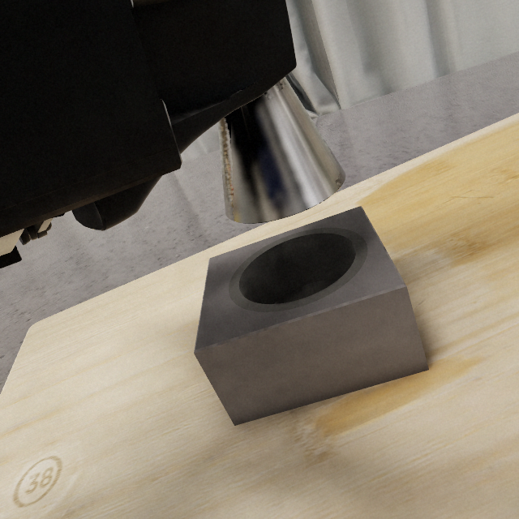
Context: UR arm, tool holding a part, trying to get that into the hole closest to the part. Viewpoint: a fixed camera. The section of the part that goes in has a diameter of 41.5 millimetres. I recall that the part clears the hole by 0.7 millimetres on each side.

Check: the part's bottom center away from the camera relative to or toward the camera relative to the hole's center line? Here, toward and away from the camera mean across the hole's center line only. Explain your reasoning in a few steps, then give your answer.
Bottom at (284, 192), hole at (295, 265)
Gap along the axis ≈ 25.7 mm
Pushed straight in, it lands at (307, 256)
Its miss has a component of 4.5 px away from the camera
Scale that way ≈ 1.35 px/mm
Offset = 4.5 / 1.35 = 3.3 mm
So: Away
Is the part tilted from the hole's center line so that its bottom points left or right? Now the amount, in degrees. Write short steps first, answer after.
Bottom at (284, 192)
20 mm back along its center line: (265, 134)
If it were straight, that would be at (263, 135)
The difference has a component of 2.1 px right
At about 3.21 px/mm, that's 2.1 / 3.21 = 0.7 mm
Its top leans asin(0.7 / 20) = 2° that way, so its bottom points left
So: 2° left
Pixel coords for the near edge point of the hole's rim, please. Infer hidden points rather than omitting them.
(306, 297)
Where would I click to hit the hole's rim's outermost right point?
(353, 243)
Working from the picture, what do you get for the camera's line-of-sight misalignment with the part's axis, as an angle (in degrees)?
69
